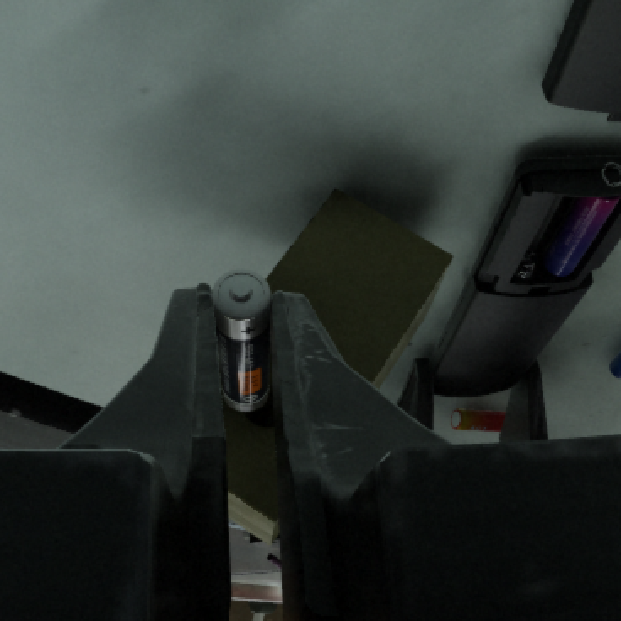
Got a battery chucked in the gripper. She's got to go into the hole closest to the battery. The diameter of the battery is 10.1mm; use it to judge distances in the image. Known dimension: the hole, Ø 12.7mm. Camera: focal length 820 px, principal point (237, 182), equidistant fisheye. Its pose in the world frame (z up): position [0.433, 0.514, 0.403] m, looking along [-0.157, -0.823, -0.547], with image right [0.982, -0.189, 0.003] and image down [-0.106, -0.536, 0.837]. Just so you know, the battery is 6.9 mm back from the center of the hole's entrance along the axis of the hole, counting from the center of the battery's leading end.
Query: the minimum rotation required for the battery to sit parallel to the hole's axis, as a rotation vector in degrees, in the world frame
[5, -1, -1]
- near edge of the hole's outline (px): (267, 427)

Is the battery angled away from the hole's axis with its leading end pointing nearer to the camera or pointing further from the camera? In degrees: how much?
5° nearer

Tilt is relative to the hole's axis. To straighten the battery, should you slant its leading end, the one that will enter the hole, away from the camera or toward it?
away

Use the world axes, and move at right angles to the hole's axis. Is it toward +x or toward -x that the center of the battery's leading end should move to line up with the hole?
+x
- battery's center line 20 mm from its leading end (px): (243, 351)
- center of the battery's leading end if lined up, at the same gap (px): (269, 390)

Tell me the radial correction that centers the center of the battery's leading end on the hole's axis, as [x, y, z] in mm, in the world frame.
[4.9, -0.9, -0.2]
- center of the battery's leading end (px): (245, 391)
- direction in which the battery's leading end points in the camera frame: [0.03, 0.61, 0.79]
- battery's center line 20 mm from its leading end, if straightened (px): (245, 358)
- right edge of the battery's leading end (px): (269, 392)
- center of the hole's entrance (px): (268, 400)

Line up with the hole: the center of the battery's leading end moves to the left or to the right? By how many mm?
5.0 mm right

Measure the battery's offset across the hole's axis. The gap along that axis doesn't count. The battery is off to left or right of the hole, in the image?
Left
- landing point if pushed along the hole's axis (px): (245, 401)
